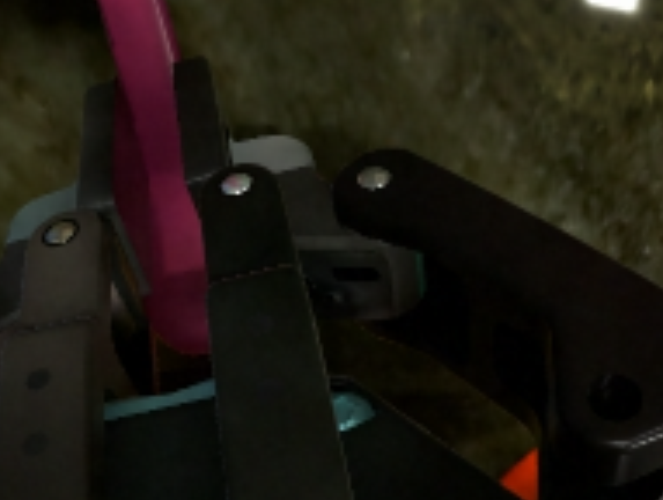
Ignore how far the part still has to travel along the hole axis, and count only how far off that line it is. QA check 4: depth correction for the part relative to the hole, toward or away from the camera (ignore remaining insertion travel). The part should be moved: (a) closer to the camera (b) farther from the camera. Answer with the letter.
a
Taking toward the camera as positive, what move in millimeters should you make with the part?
4.0 mm
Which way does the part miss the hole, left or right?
right
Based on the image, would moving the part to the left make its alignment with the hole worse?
No
